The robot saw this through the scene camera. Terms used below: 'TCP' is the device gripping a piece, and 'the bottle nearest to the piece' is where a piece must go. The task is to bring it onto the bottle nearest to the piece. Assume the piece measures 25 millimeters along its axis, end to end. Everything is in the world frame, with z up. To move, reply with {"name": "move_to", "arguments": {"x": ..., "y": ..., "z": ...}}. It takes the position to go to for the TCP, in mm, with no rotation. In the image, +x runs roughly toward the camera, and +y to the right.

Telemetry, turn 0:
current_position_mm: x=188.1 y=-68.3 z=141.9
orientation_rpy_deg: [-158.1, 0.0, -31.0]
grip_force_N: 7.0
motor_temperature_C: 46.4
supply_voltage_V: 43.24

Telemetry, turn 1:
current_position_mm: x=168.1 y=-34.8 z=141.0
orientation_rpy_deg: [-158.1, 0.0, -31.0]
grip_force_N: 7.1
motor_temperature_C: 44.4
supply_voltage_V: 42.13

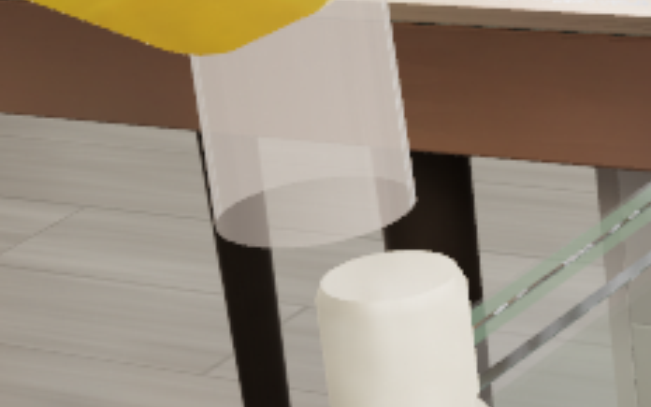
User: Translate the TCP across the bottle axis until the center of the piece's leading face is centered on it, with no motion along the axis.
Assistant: {"name": "move_to", "arguments": {"x": 163.7, "y": -29.2, "z": 141.0}}
